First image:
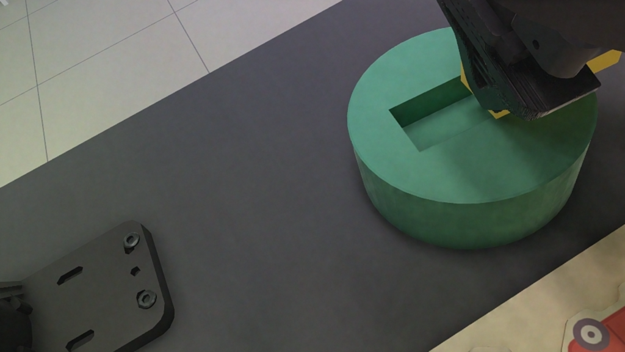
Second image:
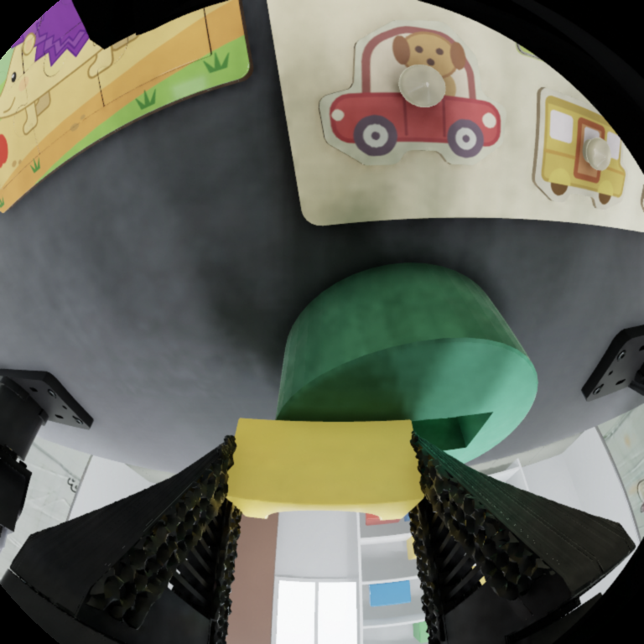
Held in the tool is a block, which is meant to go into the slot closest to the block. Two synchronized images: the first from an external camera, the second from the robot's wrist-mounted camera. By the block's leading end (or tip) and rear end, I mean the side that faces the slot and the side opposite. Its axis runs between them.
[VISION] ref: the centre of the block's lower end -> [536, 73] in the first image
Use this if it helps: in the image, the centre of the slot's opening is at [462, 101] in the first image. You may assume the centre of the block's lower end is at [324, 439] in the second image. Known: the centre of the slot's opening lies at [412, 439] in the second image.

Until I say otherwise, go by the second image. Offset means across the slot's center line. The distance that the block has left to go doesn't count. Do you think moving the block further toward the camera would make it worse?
Yes
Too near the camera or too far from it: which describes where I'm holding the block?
Too near the camera.
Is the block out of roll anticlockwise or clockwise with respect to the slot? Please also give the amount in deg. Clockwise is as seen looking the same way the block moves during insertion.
1° clockwise
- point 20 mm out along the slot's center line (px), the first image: [463, 68]
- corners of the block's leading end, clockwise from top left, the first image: [460, 81], [572, 29], [617, 63], [495, 120]
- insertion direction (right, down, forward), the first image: [0.25, 0.56, 0.79]
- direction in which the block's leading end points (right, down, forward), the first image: [0.24, 0.56, 0.79]
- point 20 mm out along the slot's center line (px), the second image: [421, 486]
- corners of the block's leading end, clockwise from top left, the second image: [239, 416], [410, 418], [395, 453], [254, 451]
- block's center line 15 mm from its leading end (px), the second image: [324, 477]
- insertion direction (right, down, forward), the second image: [0.01, -0.63, 0.78]
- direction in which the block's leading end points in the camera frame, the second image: [0.02, -0.63, 0.78]
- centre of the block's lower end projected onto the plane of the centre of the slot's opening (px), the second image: [324, 438]
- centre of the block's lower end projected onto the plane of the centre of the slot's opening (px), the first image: [535, 73]
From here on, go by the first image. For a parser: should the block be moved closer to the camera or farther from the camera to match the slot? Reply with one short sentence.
It should be moved closer to the camera.
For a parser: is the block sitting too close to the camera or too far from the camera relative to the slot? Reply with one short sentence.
It is too far from the camera.
